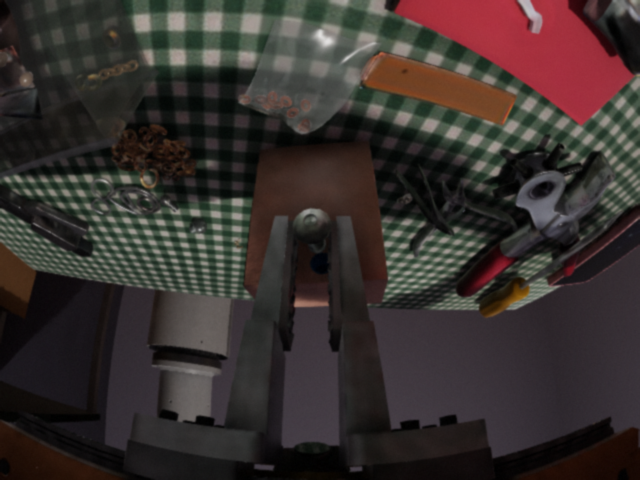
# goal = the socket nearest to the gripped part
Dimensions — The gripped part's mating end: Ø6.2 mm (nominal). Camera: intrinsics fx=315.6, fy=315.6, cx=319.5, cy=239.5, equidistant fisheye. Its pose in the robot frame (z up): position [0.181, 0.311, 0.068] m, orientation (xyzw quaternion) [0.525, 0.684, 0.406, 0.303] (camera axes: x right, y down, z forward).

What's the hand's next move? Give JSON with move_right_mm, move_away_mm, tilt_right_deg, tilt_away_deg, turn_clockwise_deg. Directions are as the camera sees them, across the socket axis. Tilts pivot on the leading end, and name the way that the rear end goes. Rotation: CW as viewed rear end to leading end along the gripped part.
{"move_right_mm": 0.3, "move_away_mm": 0.1, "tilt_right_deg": 2, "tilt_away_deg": -1, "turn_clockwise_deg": 0}
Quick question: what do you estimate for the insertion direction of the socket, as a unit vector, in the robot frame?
[0.93, 0.36, 0.00]
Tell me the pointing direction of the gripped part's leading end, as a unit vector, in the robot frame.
[0.92, 0.39, 0.01]
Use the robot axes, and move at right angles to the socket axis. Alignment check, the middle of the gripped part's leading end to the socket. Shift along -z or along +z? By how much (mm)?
0 mm
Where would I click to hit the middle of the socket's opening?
(322, 263)
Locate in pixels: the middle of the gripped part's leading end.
(317, 245)
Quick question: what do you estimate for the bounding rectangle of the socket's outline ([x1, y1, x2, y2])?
[311, 253, 332, 273]
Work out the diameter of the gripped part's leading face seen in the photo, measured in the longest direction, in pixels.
18
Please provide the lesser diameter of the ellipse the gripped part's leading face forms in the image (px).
15
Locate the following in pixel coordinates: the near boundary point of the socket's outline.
(324, 272)
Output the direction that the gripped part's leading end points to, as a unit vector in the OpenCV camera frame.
[0.13, 0.49, 0.86]
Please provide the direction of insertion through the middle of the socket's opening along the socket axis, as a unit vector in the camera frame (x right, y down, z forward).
[0.10, 0.48, 0.87]
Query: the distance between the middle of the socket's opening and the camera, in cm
12.0 cm
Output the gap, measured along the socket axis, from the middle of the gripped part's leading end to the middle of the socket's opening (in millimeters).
15
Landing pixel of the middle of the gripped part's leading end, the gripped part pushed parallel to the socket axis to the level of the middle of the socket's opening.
(321, 263)
